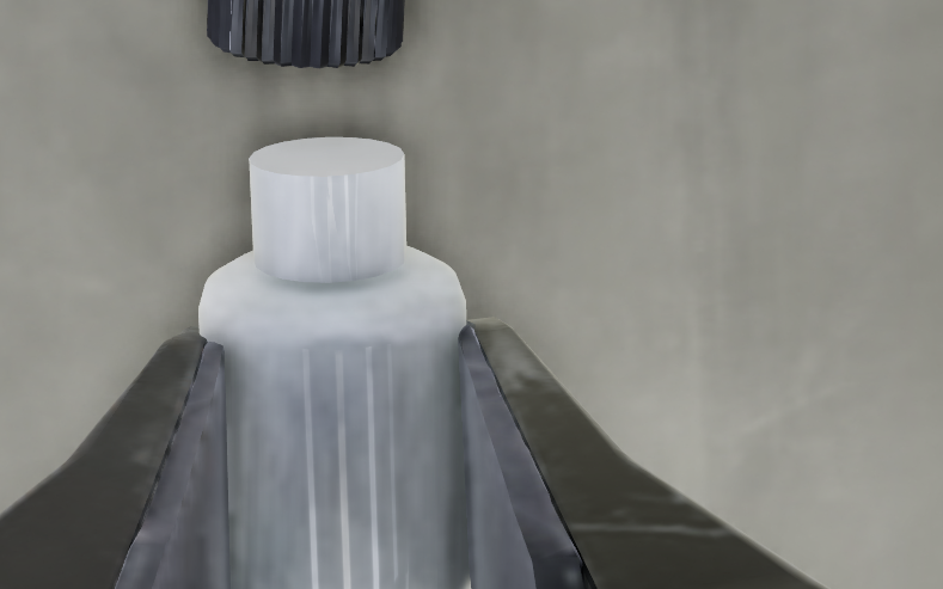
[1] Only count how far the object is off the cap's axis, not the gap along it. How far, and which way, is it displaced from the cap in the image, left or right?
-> 2.2 mm right

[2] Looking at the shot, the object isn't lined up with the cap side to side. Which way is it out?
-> Right

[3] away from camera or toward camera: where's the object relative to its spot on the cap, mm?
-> toward camera, 9.7 mm

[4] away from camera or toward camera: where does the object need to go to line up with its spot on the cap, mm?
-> away from camera, 9.7 mm

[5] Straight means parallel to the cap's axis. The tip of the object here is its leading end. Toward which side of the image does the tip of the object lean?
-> Left

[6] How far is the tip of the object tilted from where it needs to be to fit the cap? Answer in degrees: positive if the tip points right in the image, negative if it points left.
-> -4.6°

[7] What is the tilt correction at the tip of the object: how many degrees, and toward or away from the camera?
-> 5.4° toward the camera

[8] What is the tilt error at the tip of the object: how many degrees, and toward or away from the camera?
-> 5.4° away from the camera
